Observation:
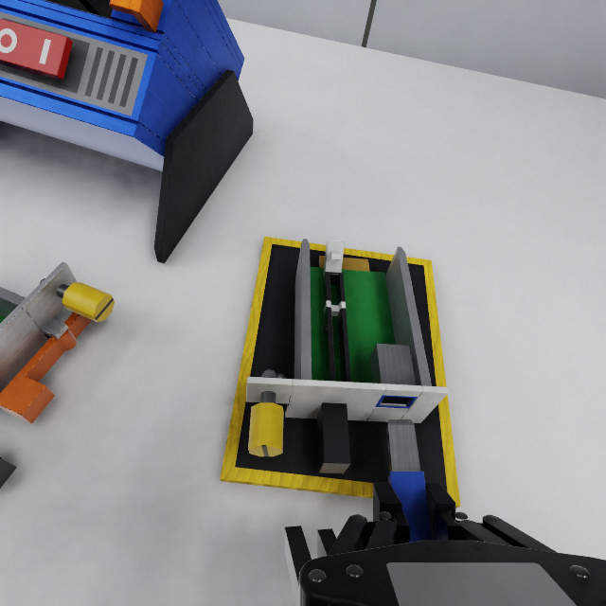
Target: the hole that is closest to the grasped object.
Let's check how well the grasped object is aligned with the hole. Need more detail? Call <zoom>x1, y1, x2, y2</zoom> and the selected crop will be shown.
<zoom>290, 360, 470, 540</zoom>
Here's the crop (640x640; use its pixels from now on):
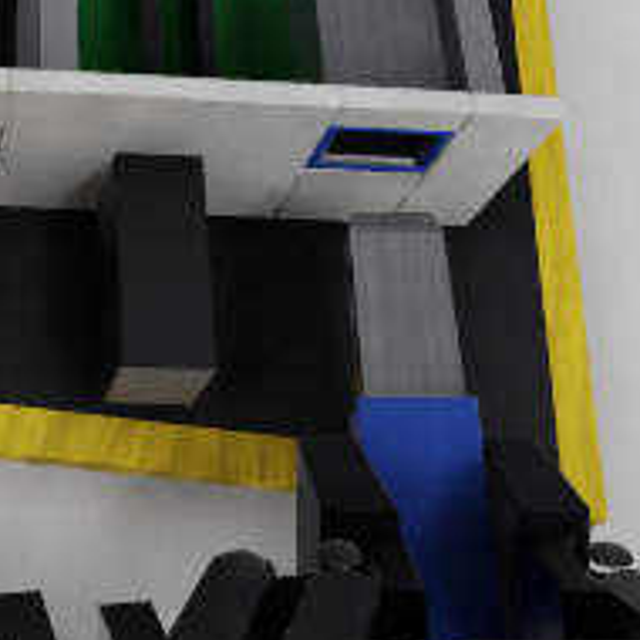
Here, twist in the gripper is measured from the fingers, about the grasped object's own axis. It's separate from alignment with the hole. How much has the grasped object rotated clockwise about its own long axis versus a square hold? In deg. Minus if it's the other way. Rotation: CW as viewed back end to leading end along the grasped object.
-6
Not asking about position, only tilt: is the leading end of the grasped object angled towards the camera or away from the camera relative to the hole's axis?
Towards
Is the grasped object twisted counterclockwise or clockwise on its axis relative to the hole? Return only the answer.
Counterclockwise
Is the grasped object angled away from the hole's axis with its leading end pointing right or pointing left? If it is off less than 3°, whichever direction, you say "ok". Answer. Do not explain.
ok
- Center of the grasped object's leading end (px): (390, 220)
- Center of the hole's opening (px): (378, 151)
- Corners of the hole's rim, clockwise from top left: (340, 132), (440, 137), (415, 169), (319, 164)
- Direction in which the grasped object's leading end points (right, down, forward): [0.01, -0.83, 0.55]
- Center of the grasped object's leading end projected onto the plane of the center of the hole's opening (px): (380, 152)
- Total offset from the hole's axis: 0.5 mm
